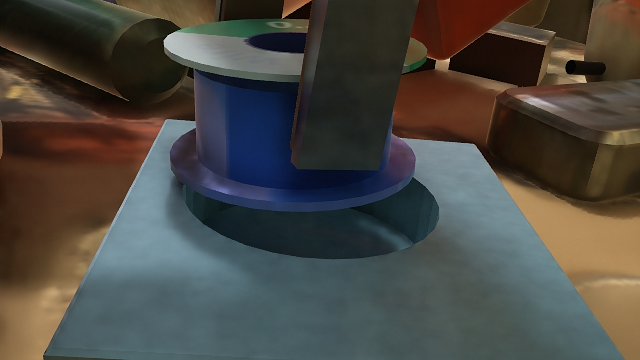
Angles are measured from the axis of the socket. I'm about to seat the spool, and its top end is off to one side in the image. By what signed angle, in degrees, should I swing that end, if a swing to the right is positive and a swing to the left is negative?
3°

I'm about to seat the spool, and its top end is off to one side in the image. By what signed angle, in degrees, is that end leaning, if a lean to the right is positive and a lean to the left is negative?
-3°

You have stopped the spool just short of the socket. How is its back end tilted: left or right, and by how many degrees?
Left, 3°

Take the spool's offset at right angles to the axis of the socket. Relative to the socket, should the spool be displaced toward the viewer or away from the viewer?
Toward the viewer

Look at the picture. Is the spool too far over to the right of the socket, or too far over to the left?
left
